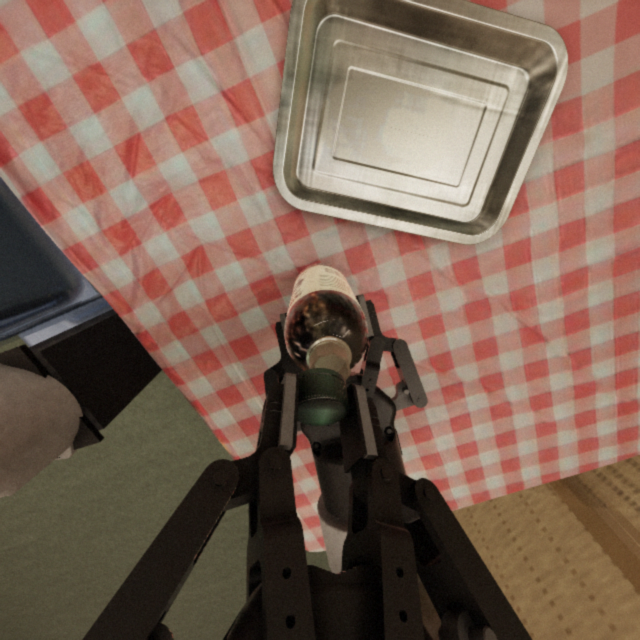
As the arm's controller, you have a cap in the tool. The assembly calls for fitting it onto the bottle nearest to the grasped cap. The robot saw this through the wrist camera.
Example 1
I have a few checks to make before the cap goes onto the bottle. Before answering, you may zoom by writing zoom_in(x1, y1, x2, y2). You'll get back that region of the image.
zoom_in(250, 310, 370, 430)
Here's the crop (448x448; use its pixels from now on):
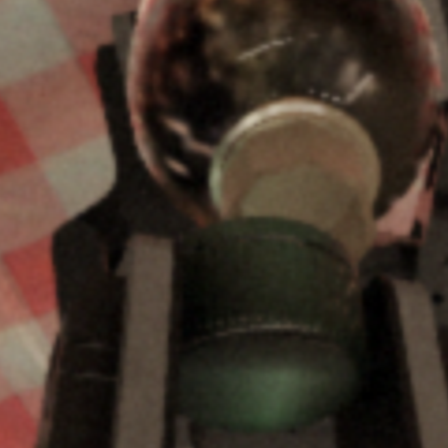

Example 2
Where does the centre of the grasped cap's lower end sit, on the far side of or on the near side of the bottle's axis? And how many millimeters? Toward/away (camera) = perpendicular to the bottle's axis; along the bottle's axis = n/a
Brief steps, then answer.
Leading end at (256, 277), bottle at (300, 227)
Gap along the axis ≈ 8.3 mm
Pushed straight on, it lands at (255, 246)
Its miss has a component of 15.9 px to the far side
Scale that way ≈ 5.51 px/mm
Offset = 15.9 / 5.51 = 2.9 mm
=> 2.9 mm to the far side

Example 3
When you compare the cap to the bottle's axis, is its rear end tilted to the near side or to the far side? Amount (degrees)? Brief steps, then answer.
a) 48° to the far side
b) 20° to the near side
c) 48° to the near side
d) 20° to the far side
If it were straight, the cap would be seen about 35° from end-on
It's seen about 55° from end-on
Its rear end leans 55 - 35 = 20° to the far side, so its leading end points to the near side
=> d
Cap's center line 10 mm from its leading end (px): (258, 337)
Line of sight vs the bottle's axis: 32°
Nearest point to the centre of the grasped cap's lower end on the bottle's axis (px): (303, 257)
